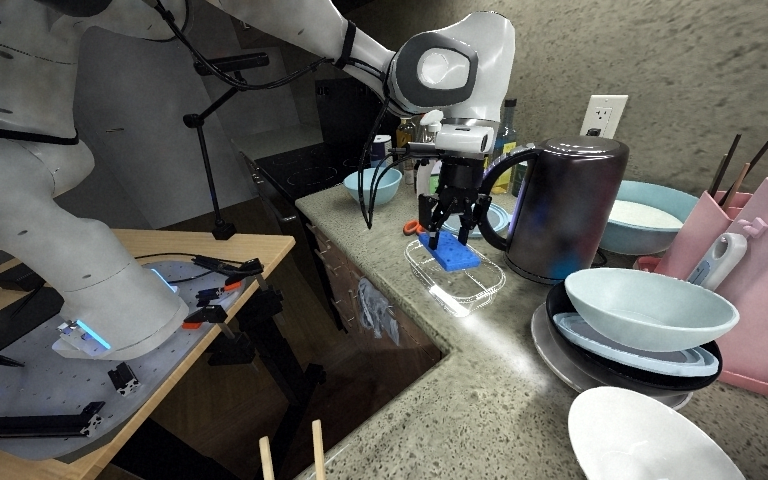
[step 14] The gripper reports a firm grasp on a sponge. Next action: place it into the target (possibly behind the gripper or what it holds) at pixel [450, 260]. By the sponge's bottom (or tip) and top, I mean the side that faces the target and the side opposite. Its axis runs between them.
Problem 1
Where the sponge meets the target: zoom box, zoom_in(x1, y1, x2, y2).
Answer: zoom_in(350, 160, 540, 350)
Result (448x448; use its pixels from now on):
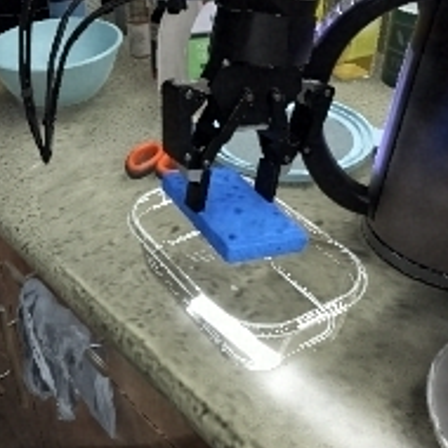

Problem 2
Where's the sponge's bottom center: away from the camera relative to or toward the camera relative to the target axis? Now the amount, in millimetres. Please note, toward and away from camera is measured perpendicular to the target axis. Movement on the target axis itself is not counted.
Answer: Unclear from this view: somewhere between 2.0 mm away and 15.0 mm away. I'd look again from closer, or from another side.

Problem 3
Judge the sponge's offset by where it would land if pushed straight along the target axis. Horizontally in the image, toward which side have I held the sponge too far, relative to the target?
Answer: The left.

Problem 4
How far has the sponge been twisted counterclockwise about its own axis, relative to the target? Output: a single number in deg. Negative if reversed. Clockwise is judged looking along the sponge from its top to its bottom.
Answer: -5.1

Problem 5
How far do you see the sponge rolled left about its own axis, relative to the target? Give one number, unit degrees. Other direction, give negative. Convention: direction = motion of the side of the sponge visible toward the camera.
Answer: 5.1

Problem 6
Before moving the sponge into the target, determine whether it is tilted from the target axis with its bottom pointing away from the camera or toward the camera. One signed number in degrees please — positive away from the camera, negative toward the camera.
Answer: -6.2

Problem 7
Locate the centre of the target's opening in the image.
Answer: (236, 237)

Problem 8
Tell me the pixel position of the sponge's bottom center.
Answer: (227, 217)

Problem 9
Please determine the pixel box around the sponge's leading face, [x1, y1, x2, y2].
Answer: [158, 179, 306, 265]

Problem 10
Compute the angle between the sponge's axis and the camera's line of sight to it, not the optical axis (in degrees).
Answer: 59.3 degrees

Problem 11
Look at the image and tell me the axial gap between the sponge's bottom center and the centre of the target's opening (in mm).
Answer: 9.8 mm

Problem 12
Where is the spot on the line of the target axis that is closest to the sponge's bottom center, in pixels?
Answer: (236, 227)

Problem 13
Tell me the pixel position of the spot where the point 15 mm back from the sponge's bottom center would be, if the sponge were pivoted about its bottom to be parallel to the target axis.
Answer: (228, 202)
